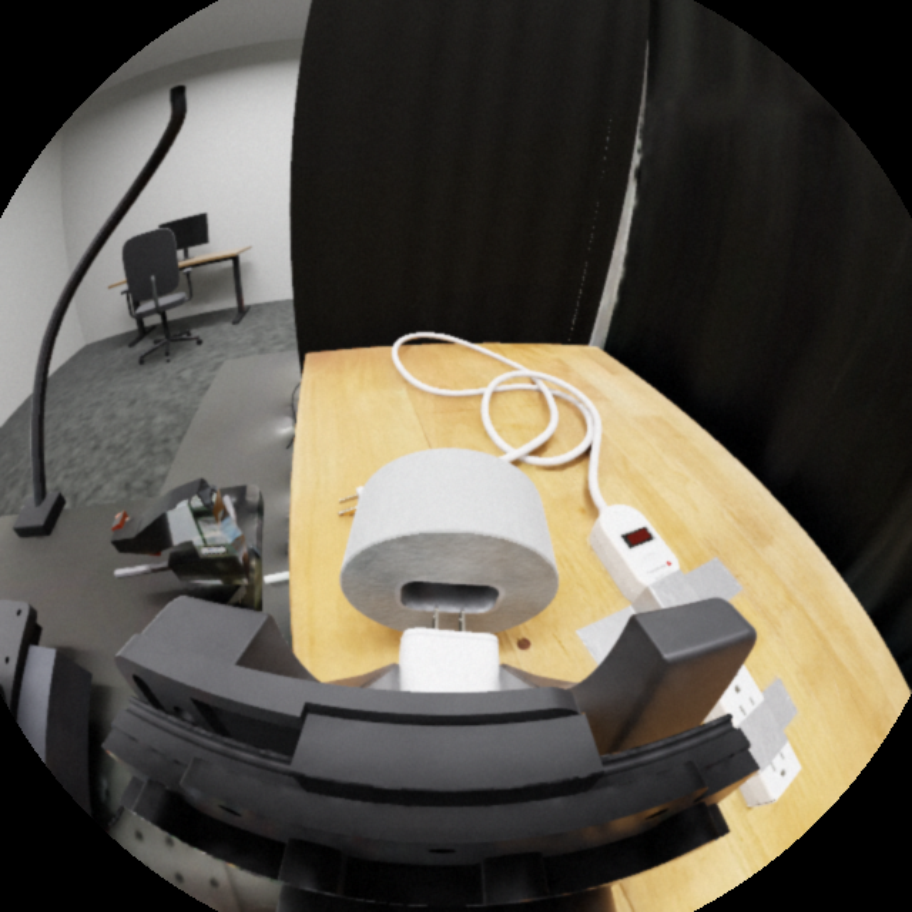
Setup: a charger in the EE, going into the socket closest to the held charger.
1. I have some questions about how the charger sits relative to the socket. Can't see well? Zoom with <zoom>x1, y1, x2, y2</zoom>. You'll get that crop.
<zoom>370, 540, 550, 720</zoom>
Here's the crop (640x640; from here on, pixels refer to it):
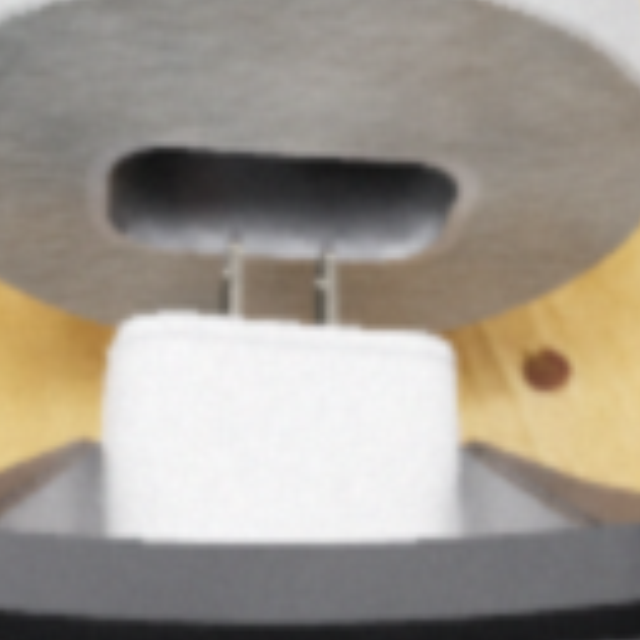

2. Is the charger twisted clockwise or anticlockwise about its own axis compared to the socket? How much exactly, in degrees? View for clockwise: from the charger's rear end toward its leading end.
8° clockwise

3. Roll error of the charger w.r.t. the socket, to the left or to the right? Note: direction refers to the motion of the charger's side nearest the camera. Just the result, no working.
right

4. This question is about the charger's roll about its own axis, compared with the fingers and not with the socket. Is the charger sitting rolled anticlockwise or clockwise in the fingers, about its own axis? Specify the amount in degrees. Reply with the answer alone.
13° clockwise

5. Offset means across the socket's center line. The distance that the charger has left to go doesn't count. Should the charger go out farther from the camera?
No

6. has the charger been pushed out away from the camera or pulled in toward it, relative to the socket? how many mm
pushed out away from the camera, 7.8 mm

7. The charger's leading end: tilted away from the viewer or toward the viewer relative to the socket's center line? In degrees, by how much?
1° toward
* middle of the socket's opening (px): (280, 209)
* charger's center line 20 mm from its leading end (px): (278, 387)
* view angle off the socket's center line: 62°
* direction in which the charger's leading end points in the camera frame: [-0.01, -0.64, 0.76]
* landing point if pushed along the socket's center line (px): (279, 236)
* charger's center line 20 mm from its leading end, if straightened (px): (277, 385)
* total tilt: 1°
